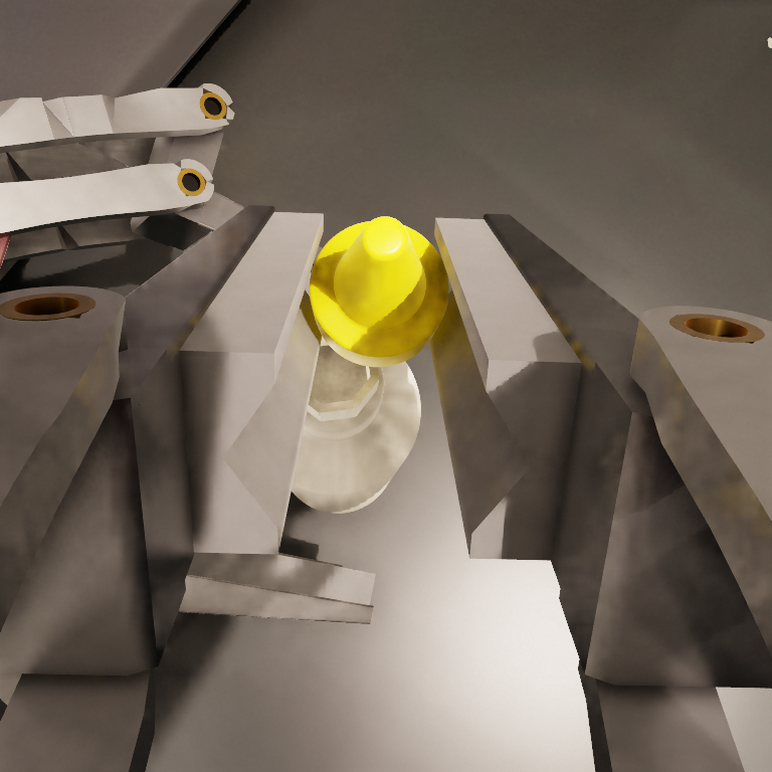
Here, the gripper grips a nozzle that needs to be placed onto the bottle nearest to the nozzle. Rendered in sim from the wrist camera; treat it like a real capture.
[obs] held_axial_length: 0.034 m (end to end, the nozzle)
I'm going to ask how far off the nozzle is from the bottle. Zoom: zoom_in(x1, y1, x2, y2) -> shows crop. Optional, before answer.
zoom_in(200, 80, 560, 440)
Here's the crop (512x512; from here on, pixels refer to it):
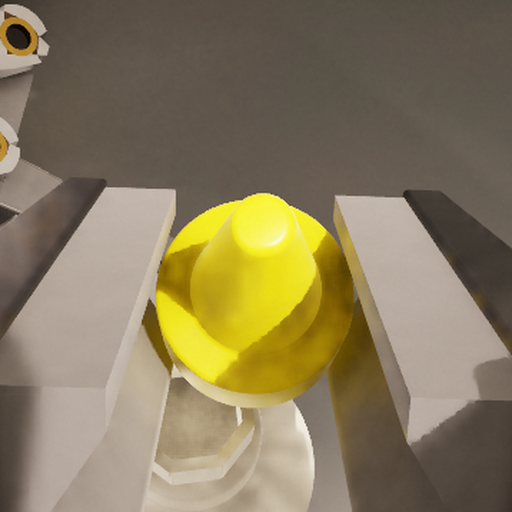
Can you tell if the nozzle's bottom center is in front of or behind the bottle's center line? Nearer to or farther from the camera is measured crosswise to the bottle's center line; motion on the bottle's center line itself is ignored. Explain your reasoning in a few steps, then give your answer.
Bottom at (252, 319), bottle at (187, 406)
Gap along the axis ≈ 4.9 mm
Pushed straight on, it lands at (250, 332)
Its miss has a component of 77.7 px away from the viewer
Scale that way ≈ 8.52 px/mm
Offset = 77.7 / 8.52 = 9.1 mm
Final answer: behind
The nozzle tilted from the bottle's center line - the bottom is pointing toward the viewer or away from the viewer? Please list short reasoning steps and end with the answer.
Bottom at (252, 319)
30 mm back along its center line: (261, 237)
If it were straight, that would be at (268, 208)
The difference has a component of 28.9 px toward the viewer
At about 11.35 px/mm, that's 28.9 / 11.35 = 2.5 mm
Its top leans asin(2.5 / 30) = 5° that way, so its bottom points away from the viewer
Final answer: away
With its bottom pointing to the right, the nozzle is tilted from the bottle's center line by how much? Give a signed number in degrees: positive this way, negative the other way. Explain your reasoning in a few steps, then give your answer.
Bottom at (252, 319)
30 mm back along its center line: (261, 237)
If it were straight, that would be at (268, 208)
The difference has a component of 5.3 px to the left
At about 12.09 px/mm, that's 5.3 / 12.09 = 0.4 mm
Its top leans asin(0.4 / 30) = 1° that way, so its bottom points to the right
Final answer: +1
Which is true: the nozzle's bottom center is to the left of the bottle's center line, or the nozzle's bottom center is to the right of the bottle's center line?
right
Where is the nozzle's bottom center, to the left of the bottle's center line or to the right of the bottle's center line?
right
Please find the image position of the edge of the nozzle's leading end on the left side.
(161, 314)
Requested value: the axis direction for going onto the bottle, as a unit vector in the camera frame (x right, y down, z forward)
[-0.06, 0.20, 0.98]
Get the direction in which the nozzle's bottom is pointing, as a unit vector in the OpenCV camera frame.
[-0.04, 0.12, 0.99]
